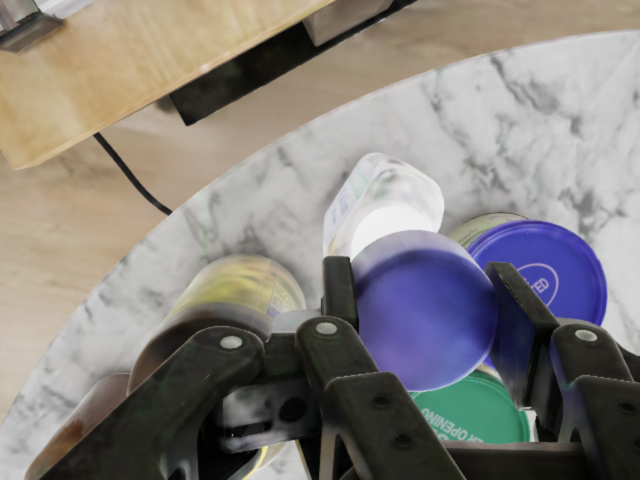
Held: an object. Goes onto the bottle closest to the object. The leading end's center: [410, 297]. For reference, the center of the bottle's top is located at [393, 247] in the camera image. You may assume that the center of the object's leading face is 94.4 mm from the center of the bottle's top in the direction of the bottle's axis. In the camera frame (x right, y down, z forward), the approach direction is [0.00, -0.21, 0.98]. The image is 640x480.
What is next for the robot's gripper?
Tilt the object's rear end 2 degrees left and 6 degrees up in the image, pivoting on its leading end. Move the object 6.8 mm right and 7.1 mm down in the image. Then guide it straight on.
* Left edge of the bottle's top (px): [350, 247]
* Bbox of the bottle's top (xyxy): [351, 205, 436, 288]
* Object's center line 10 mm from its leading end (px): [417, 312]
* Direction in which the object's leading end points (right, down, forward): [-0.05, -0.31, 0.95]
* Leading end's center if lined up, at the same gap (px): [433, 321]
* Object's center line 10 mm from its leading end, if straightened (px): [415, 308]
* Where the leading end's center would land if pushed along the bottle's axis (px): [378, 231]
